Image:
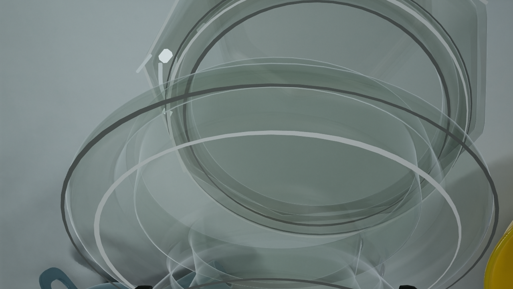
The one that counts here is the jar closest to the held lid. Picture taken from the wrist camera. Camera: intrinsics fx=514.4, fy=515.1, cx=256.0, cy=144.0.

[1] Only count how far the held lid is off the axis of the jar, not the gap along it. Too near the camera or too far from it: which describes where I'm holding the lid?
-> Too near the camera.
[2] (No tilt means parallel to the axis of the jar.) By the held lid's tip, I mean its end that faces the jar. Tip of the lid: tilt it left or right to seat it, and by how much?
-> Right by 4°
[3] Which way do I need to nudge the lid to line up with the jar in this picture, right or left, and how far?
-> Right, 9 mm
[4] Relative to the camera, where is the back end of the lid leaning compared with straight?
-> Away from the camera
